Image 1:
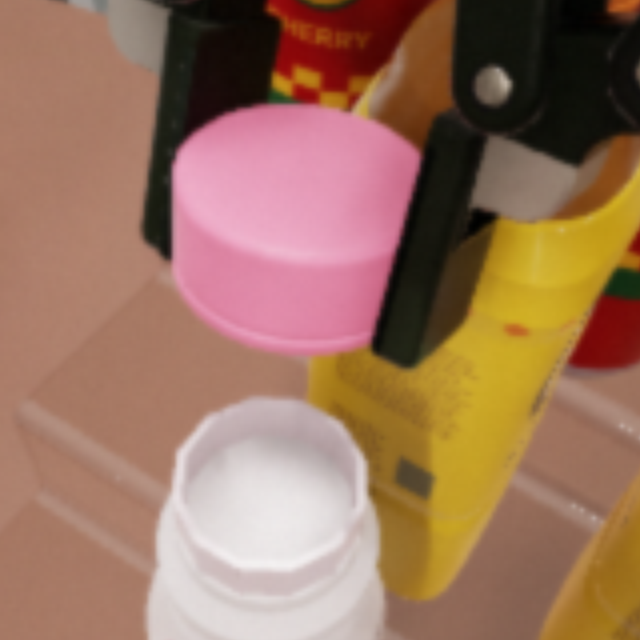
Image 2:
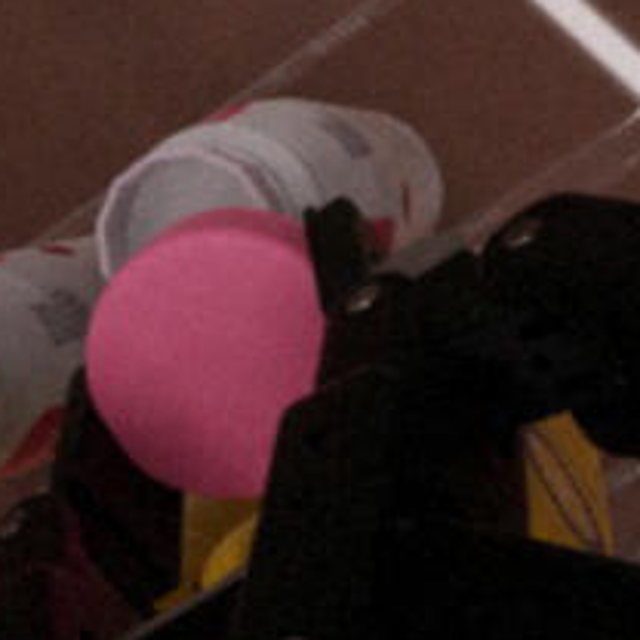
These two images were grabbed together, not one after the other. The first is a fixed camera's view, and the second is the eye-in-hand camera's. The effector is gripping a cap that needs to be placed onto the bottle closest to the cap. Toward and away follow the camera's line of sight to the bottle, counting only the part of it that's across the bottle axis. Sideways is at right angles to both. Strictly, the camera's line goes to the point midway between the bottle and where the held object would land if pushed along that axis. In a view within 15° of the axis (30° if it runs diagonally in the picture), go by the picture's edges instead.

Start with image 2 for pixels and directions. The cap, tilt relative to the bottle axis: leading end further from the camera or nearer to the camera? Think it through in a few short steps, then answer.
Leading end at [239, 334]
10 mm back along its center line: [230, 351]
If it were straight, that would be at [221, 345]
The difference has a component of 6.0 px nearer to the camera
At about 6.59 px/mm, that's 6.0 / 6.59 = 0.9 mm
Its tail end leans asin(0.9 / 10) = 5° that way, so its leading end points further from the camera
Answer: further
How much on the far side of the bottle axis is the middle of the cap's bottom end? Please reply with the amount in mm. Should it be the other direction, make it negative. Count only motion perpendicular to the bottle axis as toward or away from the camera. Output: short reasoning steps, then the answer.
Image 2: leading end at [239, 334], bottle at [183, 240]
Image 1: leading end at [299, 270], bottle at [271, 478]
Let g be the gap along the axis, d the offset away from image 2's camera, and s the offset downward in image 2
s ≈ 17.8 mm
In image 2 it looks -4.5 mm out along the axis: 0.32 g + 0.94 d - 0.13 s = -4.5
In image 1 it looks 33.2 mm out along the axis: 0.46 g - 0.63 d + 0.63 s = 33.2
Solving: g = 30.4 mm, d = -12.7 mm
Answer: -12.7
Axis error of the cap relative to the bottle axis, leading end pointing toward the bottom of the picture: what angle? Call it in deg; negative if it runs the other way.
-8
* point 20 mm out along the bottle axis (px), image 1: [273, 419]
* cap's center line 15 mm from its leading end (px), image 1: [306, 194]
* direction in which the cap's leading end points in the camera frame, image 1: [-0.14, 0.69, 0.71]
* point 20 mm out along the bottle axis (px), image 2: [146, 250]
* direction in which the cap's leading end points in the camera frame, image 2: [0.10, -0.18, 0.98]
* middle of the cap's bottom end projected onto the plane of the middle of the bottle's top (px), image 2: [284, 306]
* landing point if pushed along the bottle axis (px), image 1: [293, 375]
